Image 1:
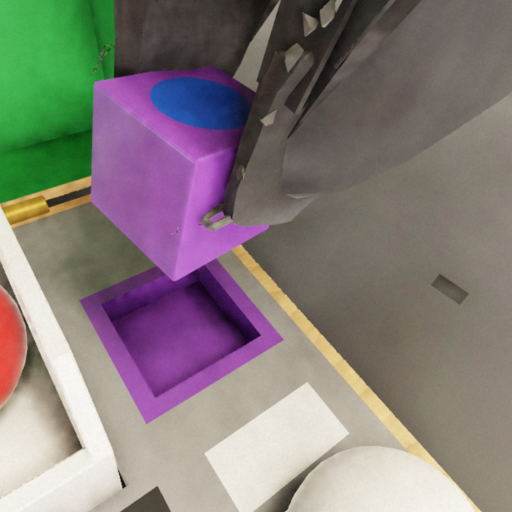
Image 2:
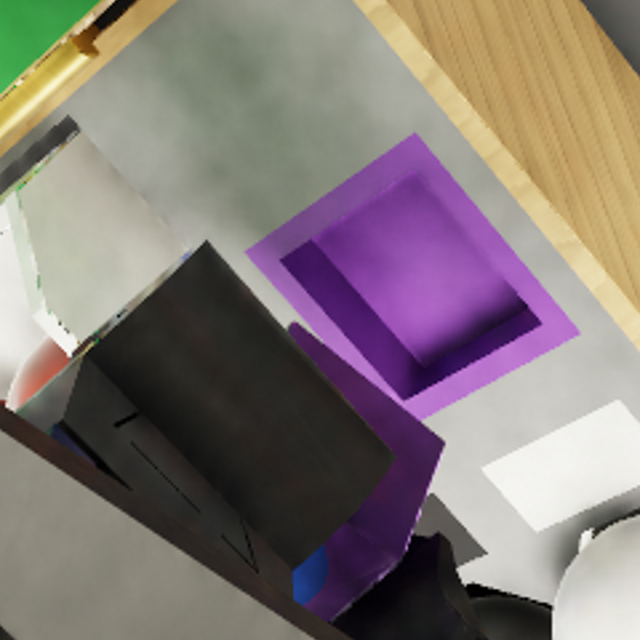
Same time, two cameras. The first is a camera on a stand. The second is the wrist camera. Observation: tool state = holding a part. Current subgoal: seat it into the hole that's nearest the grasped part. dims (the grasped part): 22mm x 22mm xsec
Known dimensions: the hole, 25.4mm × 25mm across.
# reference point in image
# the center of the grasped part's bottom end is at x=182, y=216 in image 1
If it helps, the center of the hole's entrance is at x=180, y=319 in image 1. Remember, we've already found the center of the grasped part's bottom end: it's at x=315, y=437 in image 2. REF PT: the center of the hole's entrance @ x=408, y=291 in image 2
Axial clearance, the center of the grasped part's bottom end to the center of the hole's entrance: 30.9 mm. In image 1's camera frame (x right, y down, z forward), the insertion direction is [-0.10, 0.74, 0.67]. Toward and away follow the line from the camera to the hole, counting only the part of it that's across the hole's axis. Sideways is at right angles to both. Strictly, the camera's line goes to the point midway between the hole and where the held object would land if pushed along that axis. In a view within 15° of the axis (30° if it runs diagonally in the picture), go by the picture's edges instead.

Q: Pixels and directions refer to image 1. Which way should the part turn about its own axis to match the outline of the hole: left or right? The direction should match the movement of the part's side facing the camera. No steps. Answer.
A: left
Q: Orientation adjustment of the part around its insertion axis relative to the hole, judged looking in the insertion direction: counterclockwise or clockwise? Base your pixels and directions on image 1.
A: clockwise
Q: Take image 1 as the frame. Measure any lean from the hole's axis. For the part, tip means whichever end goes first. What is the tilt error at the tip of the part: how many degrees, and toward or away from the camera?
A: 3° toward the camera
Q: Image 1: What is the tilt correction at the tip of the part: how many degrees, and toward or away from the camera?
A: 3° away from the camera
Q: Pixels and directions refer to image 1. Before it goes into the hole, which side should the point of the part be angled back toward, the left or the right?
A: It should be angled back toward the right.
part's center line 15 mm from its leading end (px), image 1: x=195, y=142
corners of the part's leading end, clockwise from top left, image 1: x=88, y=202, x=188, y=165, x=269, y=229, x=173, y=284
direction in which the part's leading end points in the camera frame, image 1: [-0.23, 0.76, 0.60]
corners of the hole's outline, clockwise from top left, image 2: x=278, y=257, x=415, y=168, x=544, y=327, x=402, y=402
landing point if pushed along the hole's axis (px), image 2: x=411, y=292
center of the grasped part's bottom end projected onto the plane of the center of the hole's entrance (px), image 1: x=182, y=320
